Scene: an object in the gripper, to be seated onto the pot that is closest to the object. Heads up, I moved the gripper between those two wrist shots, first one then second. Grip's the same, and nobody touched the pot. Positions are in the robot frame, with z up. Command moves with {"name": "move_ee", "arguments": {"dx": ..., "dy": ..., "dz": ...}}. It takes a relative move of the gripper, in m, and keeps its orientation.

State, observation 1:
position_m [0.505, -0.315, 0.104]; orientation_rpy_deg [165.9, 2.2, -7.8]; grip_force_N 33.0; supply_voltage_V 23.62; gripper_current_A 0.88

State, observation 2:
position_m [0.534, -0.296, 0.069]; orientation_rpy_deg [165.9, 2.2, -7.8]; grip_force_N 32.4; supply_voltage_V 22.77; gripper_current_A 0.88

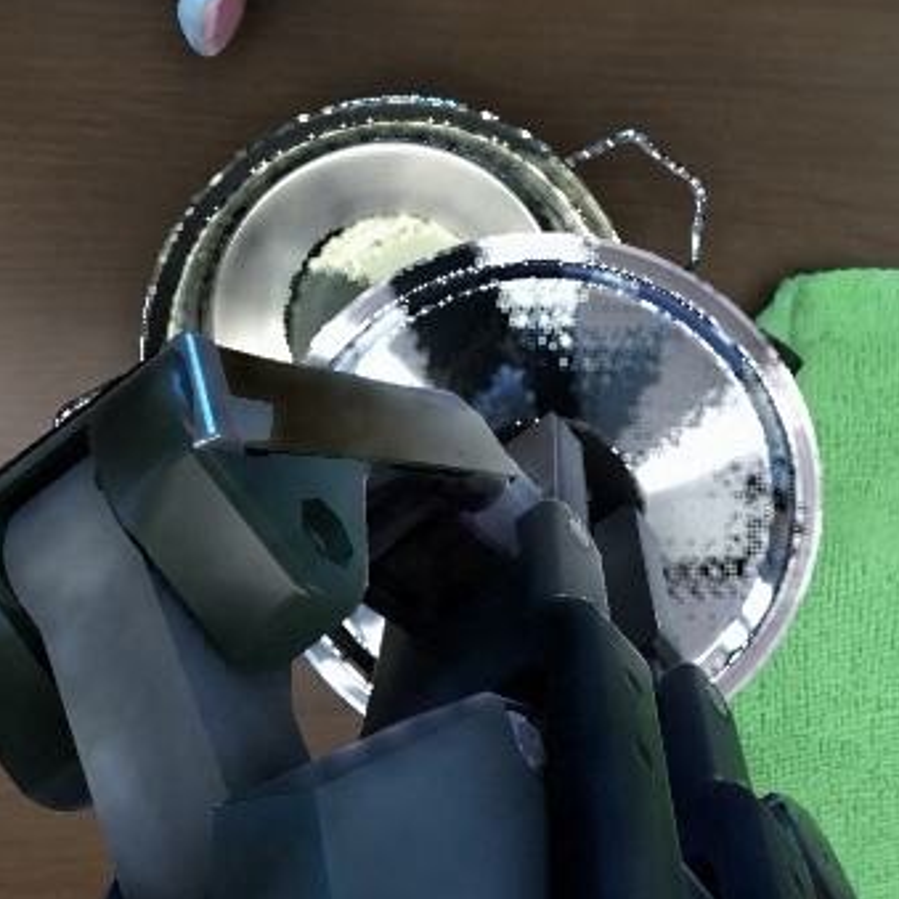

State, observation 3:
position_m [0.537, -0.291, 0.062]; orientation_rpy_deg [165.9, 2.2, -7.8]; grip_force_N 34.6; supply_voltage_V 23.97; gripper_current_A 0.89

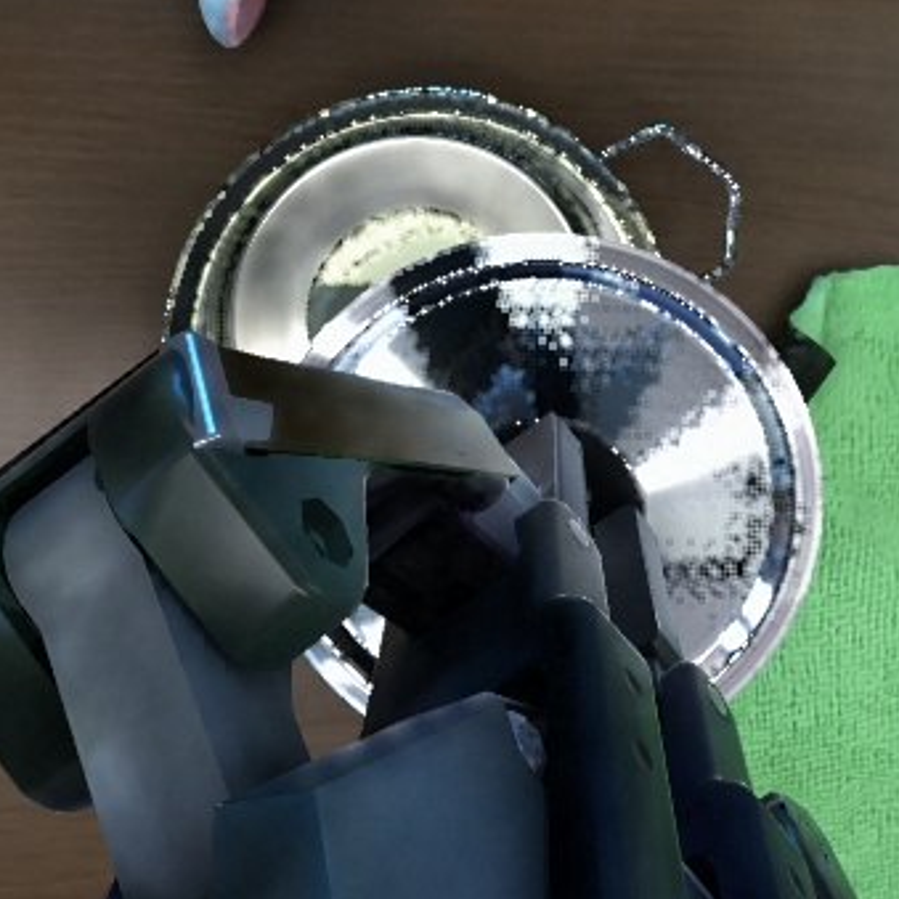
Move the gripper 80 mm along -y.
{"name": "move_ee", "arguments": {"dx": 0.000, "dy": -0.080, "dz": 0.000}}

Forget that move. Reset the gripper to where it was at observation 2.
{"name": "move_ee", "arguments": {"dx": -0.003, "dy": -0.005, "dz": 0.007}}
